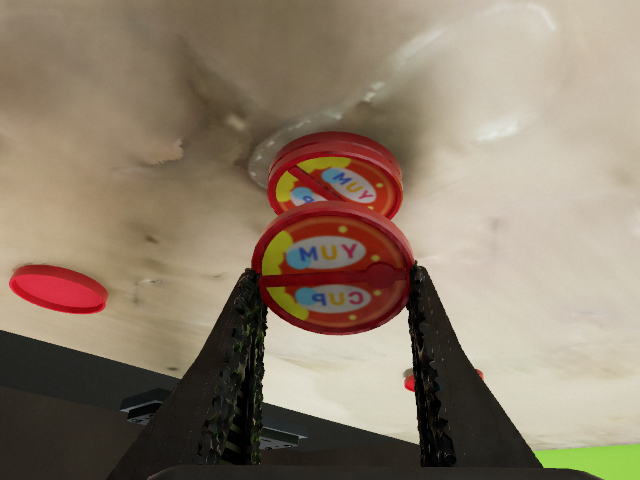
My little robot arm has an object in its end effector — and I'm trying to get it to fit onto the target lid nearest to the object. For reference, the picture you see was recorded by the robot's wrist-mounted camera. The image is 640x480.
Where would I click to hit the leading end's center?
[333, 270]
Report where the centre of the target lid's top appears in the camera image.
[334, 200]
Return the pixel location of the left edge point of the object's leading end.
[253, 264]
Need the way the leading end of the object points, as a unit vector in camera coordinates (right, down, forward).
[0.09, -0.58, 0.81]
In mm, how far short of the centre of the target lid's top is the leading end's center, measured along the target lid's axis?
34.9 mm
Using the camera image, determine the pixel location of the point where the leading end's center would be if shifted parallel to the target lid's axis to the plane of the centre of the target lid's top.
[337, 183]
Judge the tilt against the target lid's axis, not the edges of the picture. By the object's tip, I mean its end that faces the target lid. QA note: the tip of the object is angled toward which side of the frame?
Right
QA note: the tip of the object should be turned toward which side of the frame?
Left
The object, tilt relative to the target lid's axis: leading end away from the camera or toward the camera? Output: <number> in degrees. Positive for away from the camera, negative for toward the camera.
21.3
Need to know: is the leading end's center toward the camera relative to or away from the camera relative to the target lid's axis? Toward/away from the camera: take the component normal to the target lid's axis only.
toward
